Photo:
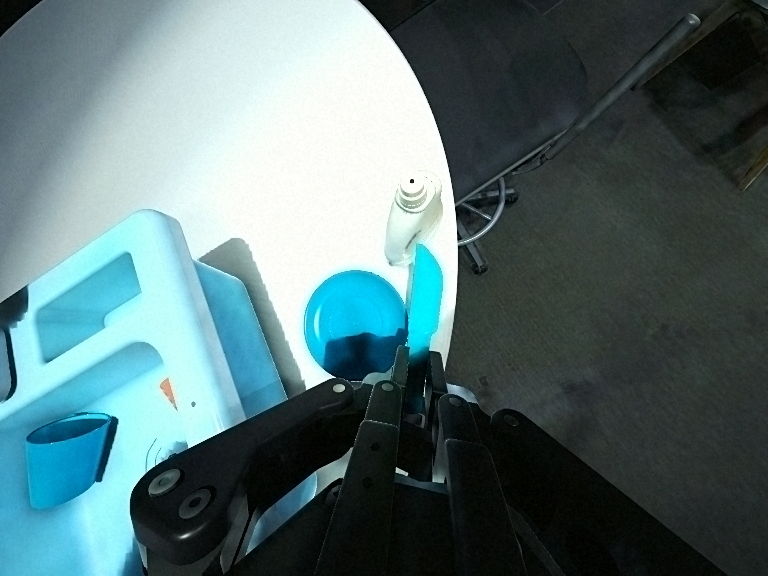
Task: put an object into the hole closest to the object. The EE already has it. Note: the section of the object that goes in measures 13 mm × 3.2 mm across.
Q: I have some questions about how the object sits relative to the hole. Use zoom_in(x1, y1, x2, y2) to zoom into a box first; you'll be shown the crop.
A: zoom_in(350, 340, 480, 470)
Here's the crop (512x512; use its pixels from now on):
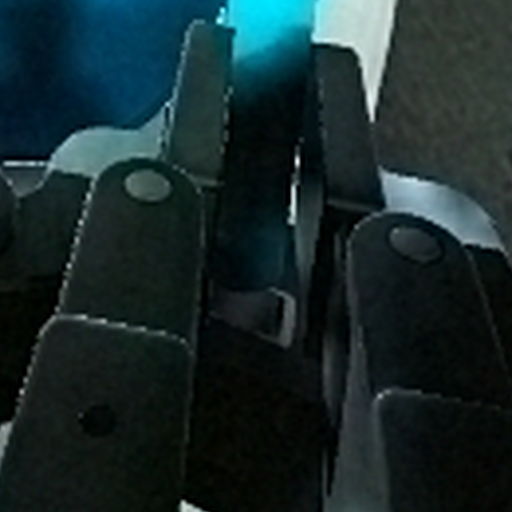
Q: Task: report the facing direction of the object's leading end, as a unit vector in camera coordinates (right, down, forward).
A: [-0.07, 0.97, 0.24]
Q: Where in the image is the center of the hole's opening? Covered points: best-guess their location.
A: (226, 294)
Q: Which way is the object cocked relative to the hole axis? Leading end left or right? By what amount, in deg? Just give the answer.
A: 9.5° right
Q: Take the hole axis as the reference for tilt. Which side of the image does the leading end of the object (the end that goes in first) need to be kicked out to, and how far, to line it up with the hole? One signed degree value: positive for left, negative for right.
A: 9.5°
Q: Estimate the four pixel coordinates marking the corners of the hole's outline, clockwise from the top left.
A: (176, 251), (286, 297), (280, 340), (163, 291)
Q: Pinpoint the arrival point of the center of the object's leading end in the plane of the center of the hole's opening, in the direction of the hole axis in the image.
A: (235, 294)
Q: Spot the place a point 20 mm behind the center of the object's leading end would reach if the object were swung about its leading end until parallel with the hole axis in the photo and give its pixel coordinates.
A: (272, 184)
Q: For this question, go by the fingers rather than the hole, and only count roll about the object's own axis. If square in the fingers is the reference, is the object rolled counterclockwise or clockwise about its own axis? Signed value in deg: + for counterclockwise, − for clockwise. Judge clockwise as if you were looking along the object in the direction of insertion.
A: -1.2
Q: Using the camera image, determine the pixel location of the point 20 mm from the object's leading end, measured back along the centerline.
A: (250, 178)
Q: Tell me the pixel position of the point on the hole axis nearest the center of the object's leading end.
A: (228, 287)
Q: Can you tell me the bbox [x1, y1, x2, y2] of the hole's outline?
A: [163, 251, 286, 340]
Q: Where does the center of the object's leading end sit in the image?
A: (238, 287)
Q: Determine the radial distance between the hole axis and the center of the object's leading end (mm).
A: 1.7
